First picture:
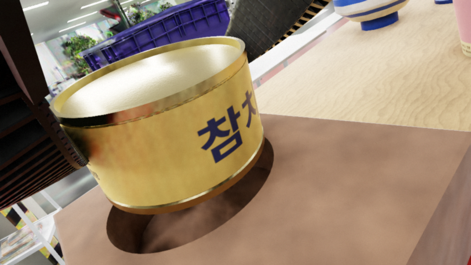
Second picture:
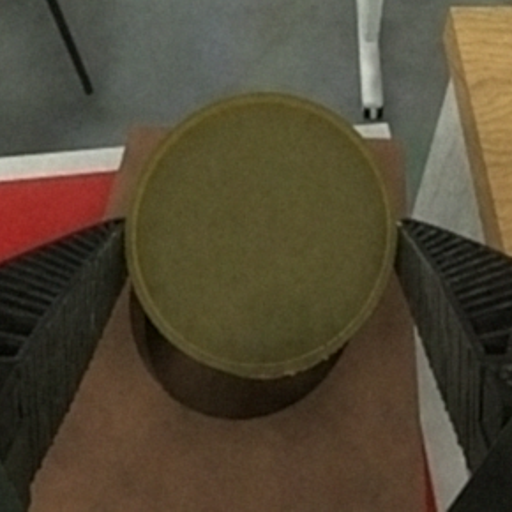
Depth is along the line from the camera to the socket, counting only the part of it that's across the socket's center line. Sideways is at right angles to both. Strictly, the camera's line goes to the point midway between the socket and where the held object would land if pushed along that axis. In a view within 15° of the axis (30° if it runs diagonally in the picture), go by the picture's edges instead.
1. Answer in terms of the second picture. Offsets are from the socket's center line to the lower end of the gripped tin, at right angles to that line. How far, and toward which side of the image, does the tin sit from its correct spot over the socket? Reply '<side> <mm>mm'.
right 9.7mm

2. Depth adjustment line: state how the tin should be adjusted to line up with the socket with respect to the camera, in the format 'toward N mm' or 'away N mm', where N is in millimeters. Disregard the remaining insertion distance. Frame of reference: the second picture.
toward 6.6 mm

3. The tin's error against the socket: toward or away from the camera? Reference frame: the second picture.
Away

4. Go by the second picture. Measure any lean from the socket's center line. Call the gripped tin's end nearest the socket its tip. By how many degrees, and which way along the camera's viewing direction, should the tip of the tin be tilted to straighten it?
10° toward the camera

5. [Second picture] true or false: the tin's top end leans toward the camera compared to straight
true
